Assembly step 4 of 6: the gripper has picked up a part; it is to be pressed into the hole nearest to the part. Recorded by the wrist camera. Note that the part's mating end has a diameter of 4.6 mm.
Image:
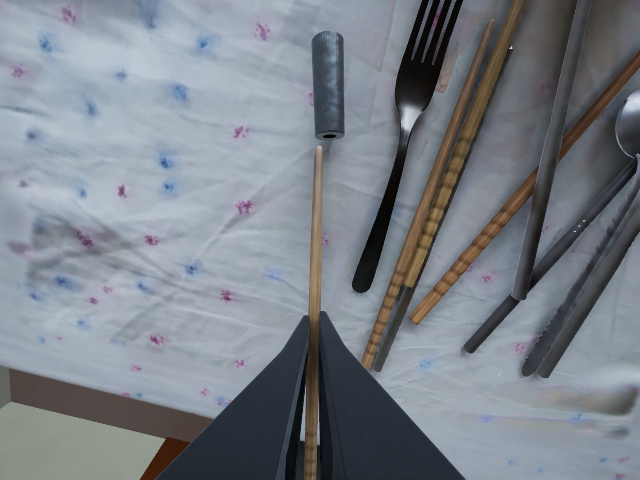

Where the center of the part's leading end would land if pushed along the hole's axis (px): [318, 133]

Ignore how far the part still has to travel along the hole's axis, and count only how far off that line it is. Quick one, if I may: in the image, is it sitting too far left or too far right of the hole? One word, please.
left

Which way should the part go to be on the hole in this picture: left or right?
right
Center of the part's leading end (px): [318, 146]
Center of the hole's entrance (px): [329, 136]
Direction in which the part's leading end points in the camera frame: [0.03, -0.99, -0.16]
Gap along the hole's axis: 5.2 mm

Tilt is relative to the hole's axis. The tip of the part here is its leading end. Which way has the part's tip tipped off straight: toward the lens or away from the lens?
Away from the lens, by 4°.

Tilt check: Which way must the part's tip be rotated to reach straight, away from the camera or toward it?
The tip must be rotated 4° toward the camera.

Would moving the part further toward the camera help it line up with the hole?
No
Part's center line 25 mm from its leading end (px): [317, 203]

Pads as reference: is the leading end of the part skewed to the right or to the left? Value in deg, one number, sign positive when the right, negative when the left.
-1

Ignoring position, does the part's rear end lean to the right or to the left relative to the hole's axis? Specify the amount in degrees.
Left, 4°
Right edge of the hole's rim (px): [336, 136]
